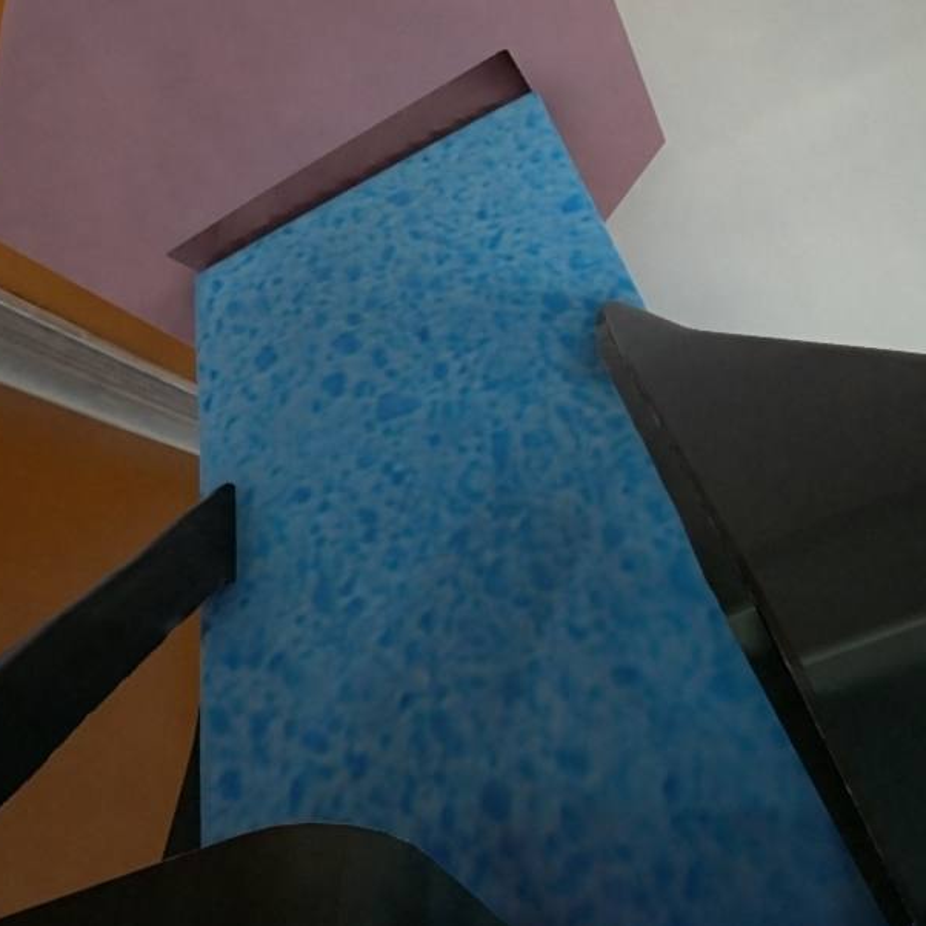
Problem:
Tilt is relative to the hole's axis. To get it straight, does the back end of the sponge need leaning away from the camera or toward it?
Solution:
Away from the camera
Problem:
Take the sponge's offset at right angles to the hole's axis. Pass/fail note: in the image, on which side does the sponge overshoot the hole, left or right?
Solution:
Right
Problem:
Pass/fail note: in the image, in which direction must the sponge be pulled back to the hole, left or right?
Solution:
Left
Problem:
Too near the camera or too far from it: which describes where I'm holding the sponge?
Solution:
Too far from it.
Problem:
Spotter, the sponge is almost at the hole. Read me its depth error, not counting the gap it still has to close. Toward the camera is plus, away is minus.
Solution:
-5.7 mm
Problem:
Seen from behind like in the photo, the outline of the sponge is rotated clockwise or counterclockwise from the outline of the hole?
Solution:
clockwise
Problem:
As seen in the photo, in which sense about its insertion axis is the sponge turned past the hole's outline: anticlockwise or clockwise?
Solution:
clockwise
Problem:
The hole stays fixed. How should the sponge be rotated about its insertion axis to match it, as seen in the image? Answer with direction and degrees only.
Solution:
counterclockwise 2 degrees
